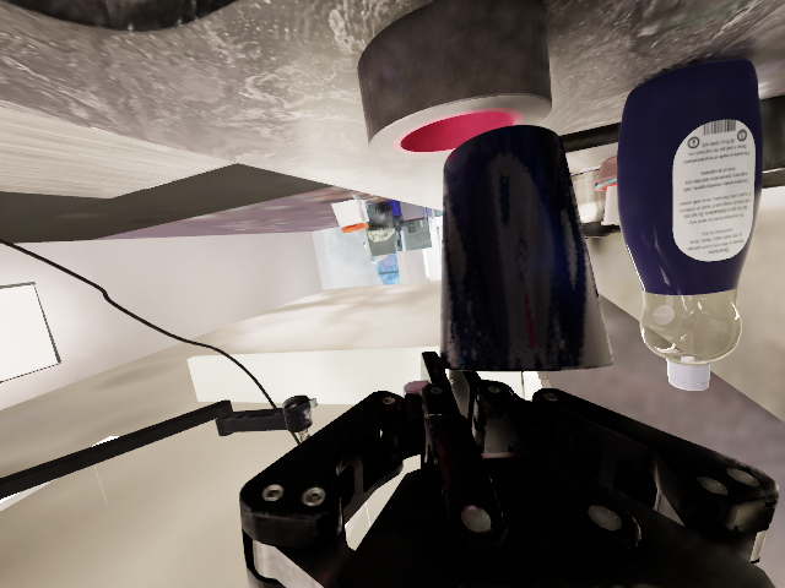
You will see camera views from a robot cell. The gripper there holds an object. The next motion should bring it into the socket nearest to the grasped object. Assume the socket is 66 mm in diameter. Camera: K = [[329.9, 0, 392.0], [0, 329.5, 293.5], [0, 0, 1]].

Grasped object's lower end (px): (499, 159)
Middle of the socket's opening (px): (455, 135)
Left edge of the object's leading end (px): (443, 170)
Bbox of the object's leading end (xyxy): [443, 122, 562, 186]
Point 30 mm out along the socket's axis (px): (461, 187)
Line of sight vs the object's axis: 61 degrees
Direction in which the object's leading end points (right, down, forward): [-0.04, -0.99, 0.15]
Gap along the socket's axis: 22 mm
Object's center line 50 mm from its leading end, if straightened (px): (508, 253)
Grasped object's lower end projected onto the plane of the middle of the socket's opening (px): (495, 116)

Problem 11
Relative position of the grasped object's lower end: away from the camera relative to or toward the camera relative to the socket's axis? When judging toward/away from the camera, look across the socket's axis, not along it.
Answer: Toward

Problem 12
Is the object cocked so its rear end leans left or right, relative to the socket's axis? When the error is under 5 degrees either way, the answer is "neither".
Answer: neither

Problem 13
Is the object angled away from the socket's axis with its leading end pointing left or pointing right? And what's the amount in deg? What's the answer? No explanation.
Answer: Right, 1 degree

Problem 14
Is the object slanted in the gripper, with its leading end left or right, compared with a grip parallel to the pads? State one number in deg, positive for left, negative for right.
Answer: +2

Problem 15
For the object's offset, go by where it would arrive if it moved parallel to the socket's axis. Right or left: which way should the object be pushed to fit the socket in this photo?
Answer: It should be pushed to the left.

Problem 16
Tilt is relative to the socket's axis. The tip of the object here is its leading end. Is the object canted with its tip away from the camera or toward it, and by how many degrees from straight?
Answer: Tip away from the camera, 19°

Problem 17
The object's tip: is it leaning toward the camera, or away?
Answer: away
